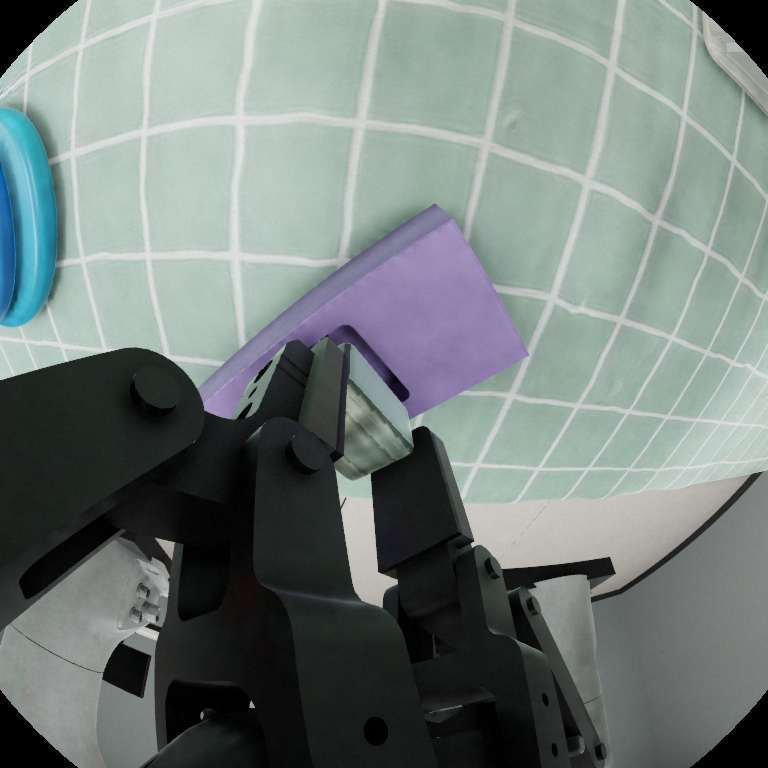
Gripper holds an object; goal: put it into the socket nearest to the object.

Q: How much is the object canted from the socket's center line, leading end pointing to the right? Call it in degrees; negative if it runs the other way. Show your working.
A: Leading end at (350, 394)
10 mm back along its center line: (349, 416)
If it were straight, that would be at (347, 417)
The difference has a component of 1.8 px to the right
At about 3.68 px/mm, that's 1.8 / 3.68 = 0.5 mm
Its tail end leans asin(0.5 / 10) = 3° that way, so its leading end points to the left
Answer: -3

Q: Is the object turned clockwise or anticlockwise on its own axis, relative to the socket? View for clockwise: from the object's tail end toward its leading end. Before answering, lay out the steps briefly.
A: Across its leading end, its midline runs from (321, 411) to (381, 375)
Matched to the socket, that would run from (322, 412) to (380, 374)
So it's rolled about 2° clockwise
Answer: clockwise

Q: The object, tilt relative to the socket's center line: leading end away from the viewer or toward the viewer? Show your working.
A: If it were straight, the object would be seen about 40° from end-on
It's seen about 36° from end-on
Its tail end leans 40 - 36 = 4° toward the viewer, so its leading end points away from the viewer
Answer: away

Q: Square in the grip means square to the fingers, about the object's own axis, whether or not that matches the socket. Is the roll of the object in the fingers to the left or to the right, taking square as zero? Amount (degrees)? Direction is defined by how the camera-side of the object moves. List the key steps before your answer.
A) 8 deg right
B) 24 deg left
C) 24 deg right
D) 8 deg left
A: Across its leading end, its midline runs from (321, 411) to (381, 375)
Square in the fingers, that would run from (325, 414) to (377, 372)
So it's rolled about 8° to the right
Answer: A

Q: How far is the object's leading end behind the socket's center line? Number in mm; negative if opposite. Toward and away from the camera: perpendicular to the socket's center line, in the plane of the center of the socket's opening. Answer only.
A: 2.0

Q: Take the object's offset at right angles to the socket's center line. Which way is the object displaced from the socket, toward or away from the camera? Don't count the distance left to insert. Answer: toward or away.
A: away

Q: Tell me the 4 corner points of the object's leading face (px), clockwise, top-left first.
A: (287, 377), (348, 336), (408, 409), (351, 440)

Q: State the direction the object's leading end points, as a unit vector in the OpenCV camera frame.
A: [-0.06, -0.57, 0.82]

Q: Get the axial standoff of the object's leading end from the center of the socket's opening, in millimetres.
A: 4.0

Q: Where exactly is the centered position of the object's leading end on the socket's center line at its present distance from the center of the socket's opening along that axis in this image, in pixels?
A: (349, 389)

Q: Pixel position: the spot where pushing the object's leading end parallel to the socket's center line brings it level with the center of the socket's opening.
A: (351, 385)
